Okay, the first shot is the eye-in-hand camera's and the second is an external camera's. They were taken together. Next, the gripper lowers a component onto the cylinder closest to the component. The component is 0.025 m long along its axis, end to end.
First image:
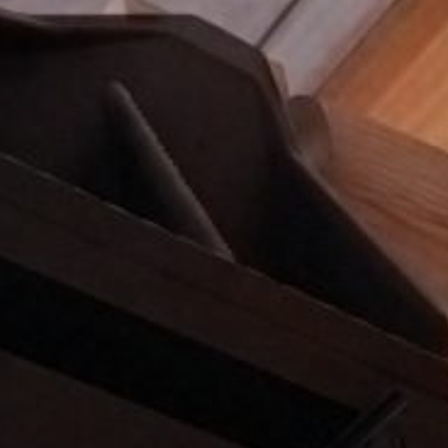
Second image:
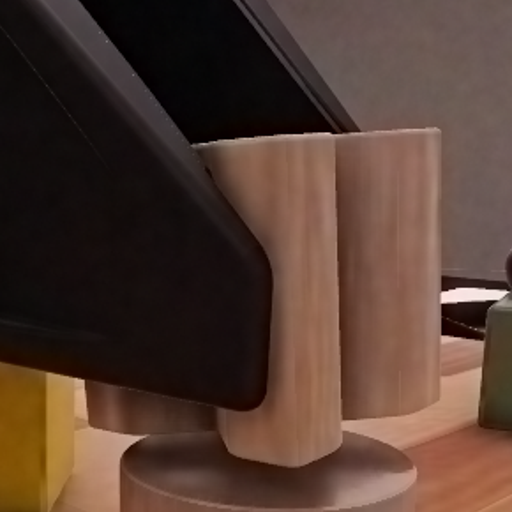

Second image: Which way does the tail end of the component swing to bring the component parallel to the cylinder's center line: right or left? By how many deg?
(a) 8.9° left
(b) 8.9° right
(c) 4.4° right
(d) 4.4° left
c
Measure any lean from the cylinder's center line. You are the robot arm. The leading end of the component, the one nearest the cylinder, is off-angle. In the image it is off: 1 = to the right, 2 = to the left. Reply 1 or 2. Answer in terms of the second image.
1
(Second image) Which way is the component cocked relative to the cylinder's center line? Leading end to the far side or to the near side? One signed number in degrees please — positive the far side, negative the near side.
0.9
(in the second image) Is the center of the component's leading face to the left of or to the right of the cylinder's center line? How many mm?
0 mm
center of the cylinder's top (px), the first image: [270, 191]
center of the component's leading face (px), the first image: [243, 184]
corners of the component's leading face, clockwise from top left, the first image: [284, 60], [313, 195], [201, 310], [183, 174]
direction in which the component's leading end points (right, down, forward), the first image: [0.79, 0.32, 0.52]
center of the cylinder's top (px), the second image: [266, 457]
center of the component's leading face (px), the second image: [264, 413]
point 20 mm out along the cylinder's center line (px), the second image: [273, 246]
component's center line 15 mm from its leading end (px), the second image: [257, 255]
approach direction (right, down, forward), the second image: [-0.01, 0.97, 0.25]
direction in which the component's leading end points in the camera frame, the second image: [0.07, 0.96, 0.25]
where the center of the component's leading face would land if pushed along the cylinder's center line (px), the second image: [263, 456]
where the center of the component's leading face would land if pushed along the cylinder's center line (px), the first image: [270, 194]
